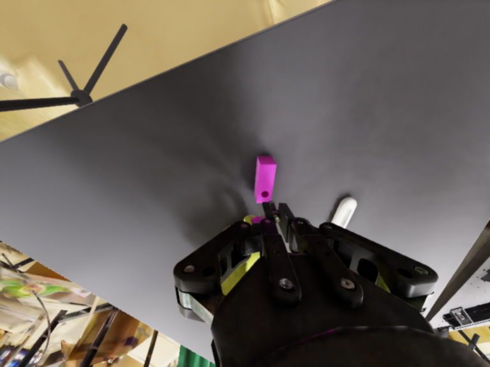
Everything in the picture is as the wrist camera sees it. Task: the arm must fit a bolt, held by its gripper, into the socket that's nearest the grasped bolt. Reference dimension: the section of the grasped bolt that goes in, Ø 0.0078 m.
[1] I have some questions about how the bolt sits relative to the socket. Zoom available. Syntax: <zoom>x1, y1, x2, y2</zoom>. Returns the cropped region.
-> <zoom>220, 160, 320, 260</zoom>
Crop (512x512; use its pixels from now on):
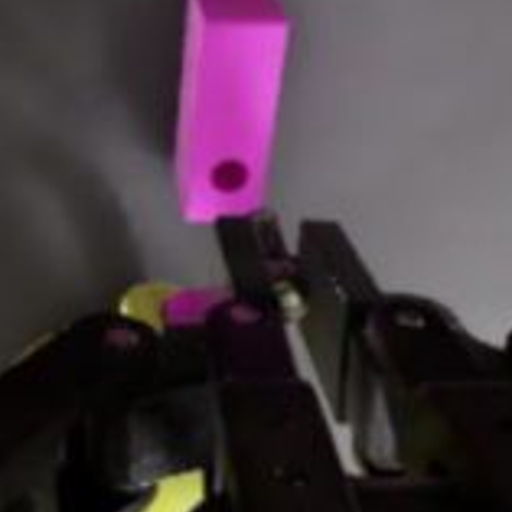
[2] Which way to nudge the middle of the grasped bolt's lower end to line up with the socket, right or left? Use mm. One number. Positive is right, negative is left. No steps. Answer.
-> -3.1
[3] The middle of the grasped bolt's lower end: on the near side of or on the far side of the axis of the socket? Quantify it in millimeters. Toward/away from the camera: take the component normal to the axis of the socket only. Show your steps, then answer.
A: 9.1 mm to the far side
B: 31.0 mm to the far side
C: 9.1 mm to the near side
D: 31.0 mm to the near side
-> Leading end at [259, 222], socket at [229, 176]
Gap along the axis ≈ 6.7 mm
Pushed straight in, it lands at [253, 203]
Its miss has a component of 33.1 px to the far side
Scale that way ≈ 3.64 px/mm
Offset = 33.1 / 3.64 = 9.1 mm
So: A
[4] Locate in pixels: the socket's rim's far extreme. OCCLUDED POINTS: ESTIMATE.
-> [234, 191]
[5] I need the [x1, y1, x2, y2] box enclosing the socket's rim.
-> [209, 159, 249, 192]
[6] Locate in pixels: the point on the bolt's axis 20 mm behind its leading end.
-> [277, 288]
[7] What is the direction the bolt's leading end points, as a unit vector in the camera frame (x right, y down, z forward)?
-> [-0.04, -0.53, 0.85]
